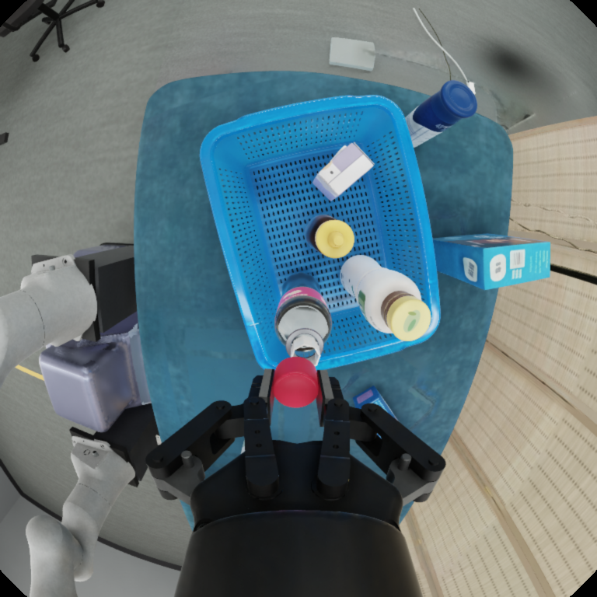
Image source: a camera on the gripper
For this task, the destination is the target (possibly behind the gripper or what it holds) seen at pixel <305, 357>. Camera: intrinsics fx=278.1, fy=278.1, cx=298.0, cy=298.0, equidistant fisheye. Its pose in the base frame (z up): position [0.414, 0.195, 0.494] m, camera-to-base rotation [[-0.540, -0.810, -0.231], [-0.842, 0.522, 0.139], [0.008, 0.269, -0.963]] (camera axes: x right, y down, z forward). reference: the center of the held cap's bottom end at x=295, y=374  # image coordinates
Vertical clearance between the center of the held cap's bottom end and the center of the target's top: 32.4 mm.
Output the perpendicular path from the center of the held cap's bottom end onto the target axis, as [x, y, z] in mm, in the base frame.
[-6.7, -5.1, 0.0]

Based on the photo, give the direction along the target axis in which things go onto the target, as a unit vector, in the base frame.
[0.00, 0.00, -1.00]

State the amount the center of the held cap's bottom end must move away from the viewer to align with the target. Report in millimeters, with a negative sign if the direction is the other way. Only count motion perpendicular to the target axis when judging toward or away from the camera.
+3.2

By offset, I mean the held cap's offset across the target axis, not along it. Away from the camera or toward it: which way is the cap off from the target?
toward

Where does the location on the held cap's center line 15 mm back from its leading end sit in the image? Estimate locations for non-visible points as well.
x=295, y=386

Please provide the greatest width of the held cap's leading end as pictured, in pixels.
42

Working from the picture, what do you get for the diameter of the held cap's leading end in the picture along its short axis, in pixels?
35

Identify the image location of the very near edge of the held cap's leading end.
x=295, y=356

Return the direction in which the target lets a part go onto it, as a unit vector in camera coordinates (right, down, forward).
[-0.01, -0.27, 0.96]

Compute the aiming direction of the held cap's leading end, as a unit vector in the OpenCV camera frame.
[-0.01, -0.30, 0.95]

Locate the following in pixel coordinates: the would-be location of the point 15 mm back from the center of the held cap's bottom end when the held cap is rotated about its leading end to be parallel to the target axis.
x=295, y=386

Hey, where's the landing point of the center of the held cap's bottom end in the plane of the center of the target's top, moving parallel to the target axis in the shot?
x=295, y=354

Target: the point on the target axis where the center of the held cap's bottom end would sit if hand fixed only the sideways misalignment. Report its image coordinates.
x=306, y=378
